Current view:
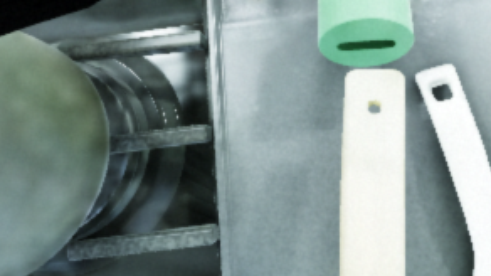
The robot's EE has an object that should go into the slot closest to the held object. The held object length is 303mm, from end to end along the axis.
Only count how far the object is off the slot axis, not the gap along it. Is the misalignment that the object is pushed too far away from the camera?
No

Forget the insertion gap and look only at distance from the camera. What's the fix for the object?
Move it away from the camera.

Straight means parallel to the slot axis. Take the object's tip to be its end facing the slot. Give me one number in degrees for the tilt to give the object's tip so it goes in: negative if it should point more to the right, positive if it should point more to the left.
+4°

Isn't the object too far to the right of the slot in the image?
Yes

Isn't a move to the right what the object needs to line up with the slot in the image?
No
